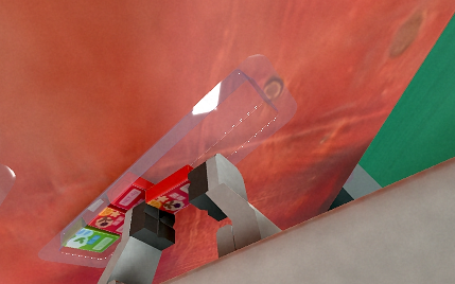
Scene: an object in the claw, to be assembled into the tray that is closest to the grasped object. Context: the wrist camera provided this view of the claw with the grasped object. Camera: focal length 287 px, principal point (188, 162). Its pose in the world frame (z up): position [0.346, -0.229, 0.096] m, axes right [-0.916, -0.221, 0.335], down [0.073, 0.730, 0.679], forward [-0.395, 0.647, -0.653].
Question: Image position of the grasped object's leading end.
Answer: (177, 184)
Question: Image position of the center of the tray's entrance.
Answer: (162, 186)
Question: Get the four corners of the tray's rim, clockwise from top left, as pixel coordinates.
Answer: (57, 252), (251, 75), (280, 114), (104, 260)
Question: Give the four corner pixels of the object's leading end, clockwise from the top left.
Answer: (143, 190), (187, 162), (211, 177), (169, 202)
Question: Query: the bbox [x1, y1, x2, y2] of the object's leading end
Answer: [143, 162, 211, 202]
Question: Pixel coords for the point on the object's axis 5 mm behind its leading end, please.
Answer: (179, 193)
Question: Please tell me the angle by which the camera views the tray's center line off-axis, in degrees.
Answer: 52°
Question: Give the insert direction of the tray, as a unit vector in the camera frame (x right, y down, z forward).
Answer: [-0.34, -0.68, 0.65]
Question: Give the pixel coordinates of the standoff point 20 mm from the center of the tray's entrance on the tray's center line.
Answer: (176, 221)
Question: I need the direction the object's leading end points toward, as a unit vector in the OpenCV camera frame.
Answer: [-0.14, -0.78, 0.61]
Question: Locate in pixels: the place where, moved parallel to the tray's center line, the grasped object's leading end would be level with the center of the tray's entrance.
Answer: (173, 174)
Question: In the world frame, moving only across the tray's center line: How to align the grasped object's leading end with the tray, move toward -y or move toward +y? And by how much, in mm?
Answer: +y, 7.8 mm
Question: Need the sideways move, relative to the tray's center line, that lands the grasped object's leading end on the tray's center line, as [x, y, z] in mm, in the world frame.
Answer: [3.8, 7.8, 0.0]
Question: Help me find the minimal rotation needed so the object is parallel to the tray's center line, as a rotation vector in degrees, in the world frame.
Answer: [8, -10, 0]
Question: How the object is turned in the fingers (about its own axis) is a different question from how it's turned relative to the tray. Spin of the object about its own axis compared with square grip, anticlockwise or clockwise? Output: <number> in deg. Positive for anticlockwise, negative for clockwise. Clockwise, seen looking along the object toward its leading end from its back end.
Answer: -1
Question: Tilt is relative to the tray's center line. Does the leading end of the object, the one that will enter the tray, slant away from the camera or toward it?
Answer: toward
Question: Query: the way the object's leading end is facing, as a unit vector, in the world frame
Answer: [-0.17, -0.14, -0.98]
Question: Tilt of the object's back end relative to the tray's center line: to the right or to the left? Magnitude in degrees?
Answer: left, 12°
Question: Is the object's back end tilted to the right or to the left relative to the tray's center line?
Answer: left
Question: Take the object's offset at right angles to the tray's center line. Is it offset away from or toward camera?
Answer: Toward
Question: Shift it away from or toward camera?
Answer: Away
